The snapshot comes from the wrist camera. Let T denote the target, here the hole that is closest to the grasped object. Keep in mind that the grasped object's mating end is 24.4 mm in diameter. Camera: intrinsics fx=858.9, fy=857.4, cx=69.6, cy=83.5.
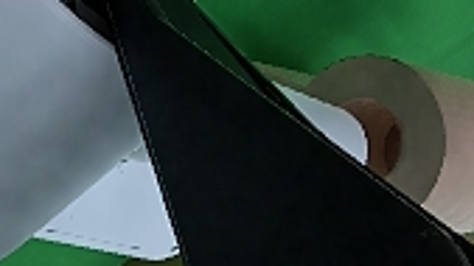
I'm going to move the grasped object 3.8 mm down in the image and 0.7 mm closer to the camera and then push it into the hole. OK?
No. That move goes the wrong way. Swing the grasped object's tail end 4 degrees down in the image and 9 degrees farther from the camera, pivoting on its leading end. Shift the grasped object 3.8 mm up in the image and 0.7 mm closer to the camera. Then slide it straight in.
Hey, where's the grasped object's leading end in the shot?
[324, 151]
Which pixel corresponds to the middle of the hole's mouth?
[359, 142]
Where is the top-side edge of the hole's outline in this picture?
[365, 97]
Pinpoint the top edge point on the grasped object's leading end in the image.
[331, 107]
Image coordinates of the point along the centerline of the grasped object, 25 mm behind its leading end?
[283, 139]
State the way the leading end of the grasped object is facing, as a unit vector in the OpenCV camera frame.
[0.63, 0.18, 0.75]
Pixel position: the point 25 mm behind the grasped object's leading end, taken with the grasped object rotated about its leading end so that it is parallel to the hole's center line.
[269, 144]
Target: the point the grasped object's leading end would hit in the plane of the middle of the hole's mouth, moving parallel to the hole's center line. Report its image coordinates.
[355, 155]
